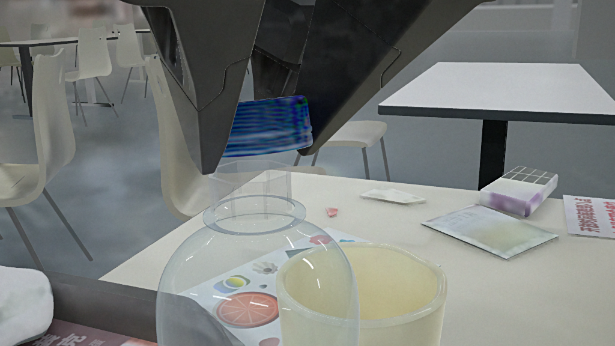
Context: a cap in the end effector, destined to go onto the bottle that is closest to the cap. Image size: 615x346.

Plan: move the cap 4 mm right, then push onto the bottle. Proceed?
Not yet. That move goes the wrong way. Tilt the cap's tail end 4° right and 9° closer to the camera, pivoting on its bottom. Shift the cap 4 mm left. Then guide it straight on.
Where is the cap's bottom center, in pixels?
(262, 149)
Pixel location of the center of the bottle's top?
(250, 170)
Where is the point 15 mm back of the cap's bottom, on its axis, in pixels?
(256, 102)
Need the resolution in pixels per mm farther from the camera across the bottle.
0.9
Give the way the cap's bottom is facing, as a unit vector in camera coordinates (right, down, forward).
[0.11, 0.98, 0.14]
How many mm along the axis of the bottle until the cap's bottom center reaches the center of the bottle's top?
7 mm
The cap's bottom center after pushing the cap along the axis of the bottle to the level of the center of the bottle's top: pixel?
(263, 170)
